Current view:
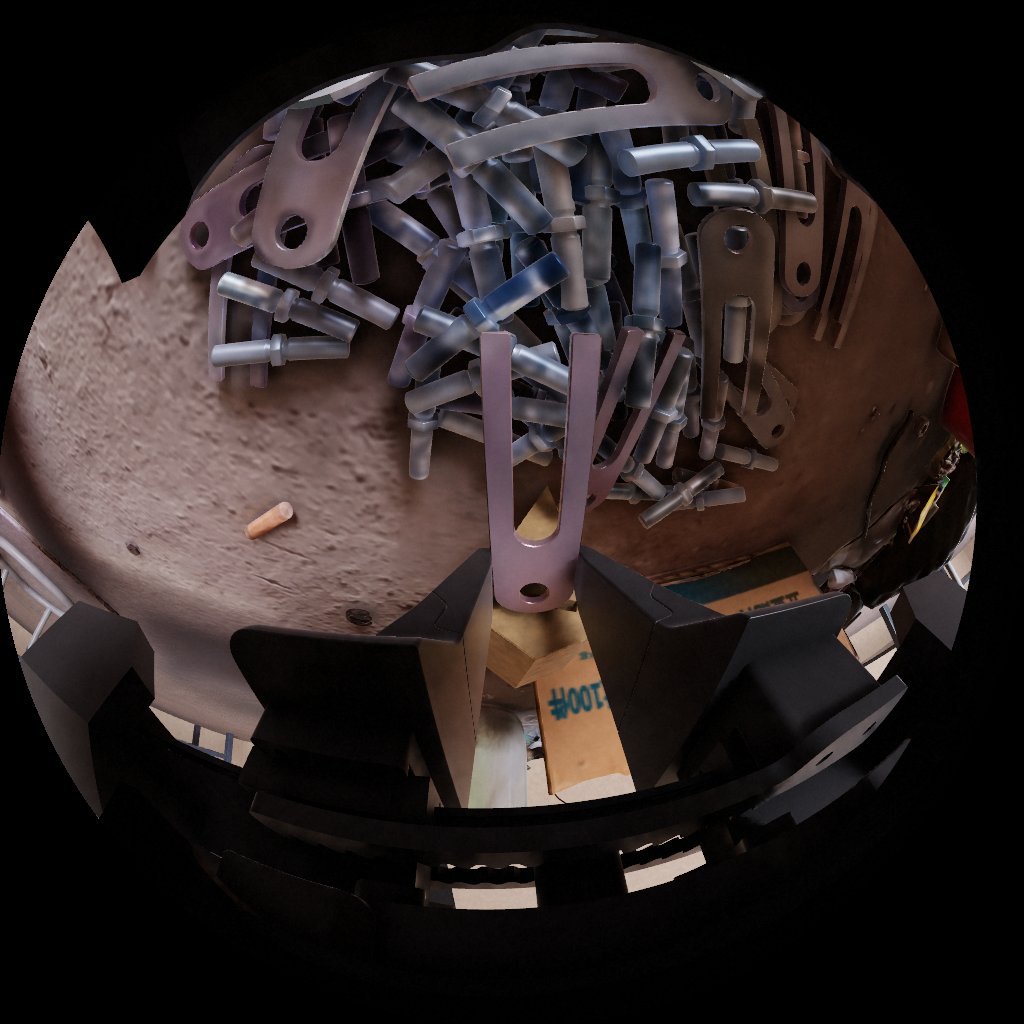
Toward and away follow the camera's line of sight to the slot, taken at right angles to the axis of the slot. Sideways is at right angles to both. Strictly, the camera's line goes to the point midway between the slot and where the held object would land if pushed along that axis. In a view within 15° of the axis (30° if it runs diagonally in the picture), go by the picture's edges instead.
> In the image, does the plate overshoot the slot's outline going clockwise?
No.

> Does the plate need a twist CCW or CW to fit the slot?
It needs a 7° twist CW.

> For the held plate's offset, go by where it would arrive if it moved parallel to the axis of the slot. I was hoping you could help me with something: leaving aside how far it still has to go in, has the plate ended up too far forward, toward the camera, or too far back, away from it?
forward

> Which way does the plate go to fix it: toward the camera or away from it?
Away from the camera, 7.0 mm.

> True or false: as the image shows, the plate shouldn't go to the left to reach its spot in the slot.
True

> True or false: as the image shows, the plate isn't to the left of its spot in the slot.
False

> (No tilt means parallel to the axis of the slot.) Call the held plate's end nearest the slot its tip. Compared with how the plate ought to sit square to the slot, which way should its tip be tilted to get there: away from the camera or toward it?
Away from the camera

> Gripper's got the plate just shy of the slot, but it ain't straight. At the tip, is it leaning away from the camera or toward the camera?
Toward

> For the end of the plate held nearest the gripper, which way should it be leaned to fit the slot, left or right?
right

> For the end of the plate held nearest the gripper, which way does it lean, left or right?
left
